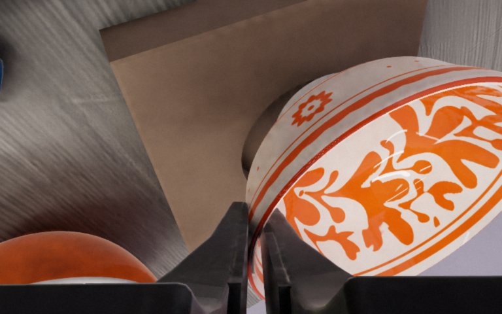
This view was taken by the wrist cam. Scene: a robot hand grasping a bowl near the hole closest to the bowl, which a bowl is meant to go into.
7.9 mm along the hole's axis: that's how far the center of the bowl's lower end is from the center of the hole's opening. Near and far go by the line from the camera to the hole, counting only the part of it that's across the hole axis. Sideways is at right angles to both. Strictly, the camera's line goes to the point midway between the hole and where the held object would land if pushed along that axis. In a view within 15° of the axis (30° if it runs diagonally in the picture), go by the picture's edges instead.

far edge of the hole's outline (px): (337, 173)

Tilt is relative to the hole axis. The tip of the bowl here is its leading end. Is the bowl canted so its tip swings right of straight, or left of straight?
Right
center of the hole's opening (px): (308, 142)
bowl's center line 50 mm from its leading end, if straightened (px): (394, 195)
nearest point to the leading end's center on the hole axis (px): (316, 152)

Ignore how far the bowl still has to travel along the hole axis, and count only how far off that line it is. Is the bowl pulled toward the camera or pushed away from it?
pulled

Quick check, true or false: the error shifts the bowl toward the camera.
True
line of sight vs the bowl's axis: 48°
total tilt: 4°
